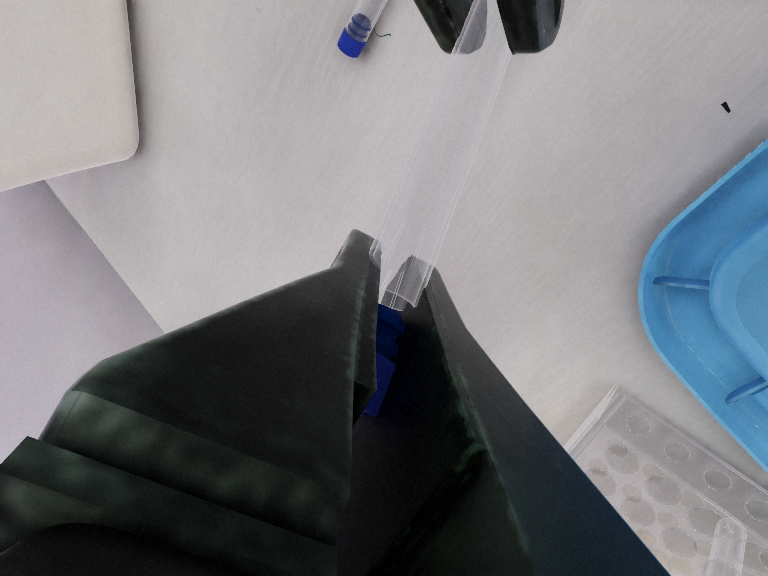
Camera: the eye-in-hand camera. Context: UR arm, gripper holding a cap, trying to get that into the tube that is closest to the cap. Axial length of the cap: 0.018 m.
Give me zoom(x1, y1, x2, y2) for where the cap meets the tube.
zoom(320, 230, 430, 340)
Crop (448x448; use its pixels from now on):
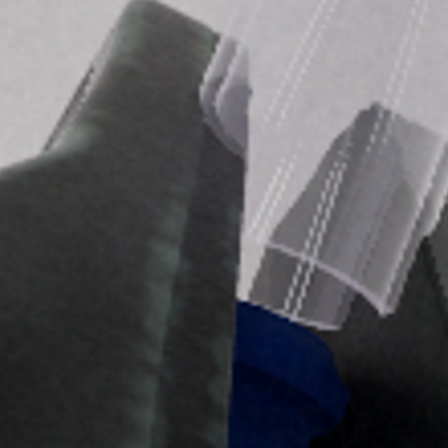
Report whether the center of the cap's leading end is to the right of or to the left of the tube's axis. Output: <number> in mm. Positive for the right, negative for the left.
0.3
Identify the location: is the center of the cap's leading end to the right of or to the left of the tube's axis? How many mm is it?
right, 0.3 mm
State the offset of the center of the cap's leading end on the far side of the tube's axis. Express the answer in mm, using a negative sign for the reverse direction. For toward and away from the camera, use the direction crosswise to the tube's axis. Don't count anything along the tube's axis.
1.7
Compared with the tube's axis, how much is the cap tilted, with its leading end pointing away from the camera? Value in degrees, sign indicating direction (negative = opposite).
6
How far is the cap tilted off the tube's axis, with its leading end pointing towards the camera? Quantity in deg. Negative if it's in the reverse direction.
-6
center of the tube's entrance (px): (269, 278)
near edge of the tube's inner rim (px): (280, 249)
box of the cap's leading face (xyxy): [147, 278, 362, 385]
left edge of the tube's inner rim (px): (159, 235)
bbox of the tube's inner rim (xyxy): [160, 225, 381, 327]
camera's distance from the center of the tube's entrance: 9.3 cm
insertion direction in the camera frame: [0.35, -0.90, 0.26]
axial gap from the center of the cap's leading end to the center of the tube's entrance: 2.2 mm
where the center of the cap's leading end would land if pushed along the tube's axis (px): (271, 289)
